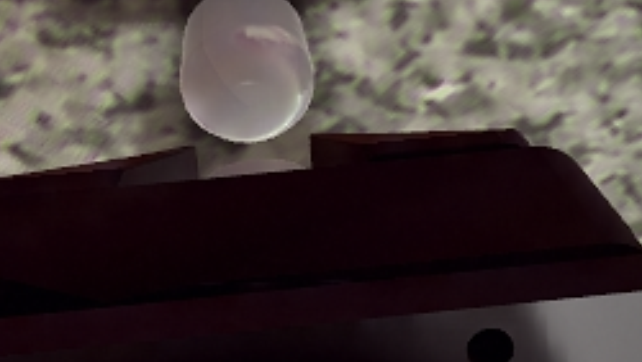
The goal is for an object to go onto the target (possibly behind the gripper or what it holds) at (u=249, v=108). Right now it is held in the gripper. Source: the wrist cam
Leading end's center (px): [257, 186]
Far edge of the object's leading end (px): [259, 214]
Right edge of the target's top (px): [290, 104]
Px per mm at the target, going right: 4.7
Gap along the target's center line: 25.5 mm
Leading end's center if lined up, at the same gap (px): [256, 187]
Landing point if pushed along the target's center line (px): [250, 107]

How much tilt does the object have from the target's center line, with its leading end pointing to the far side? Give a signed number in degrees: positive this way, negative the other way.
-22

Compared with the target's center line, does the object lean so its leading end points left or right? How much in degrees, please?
0°
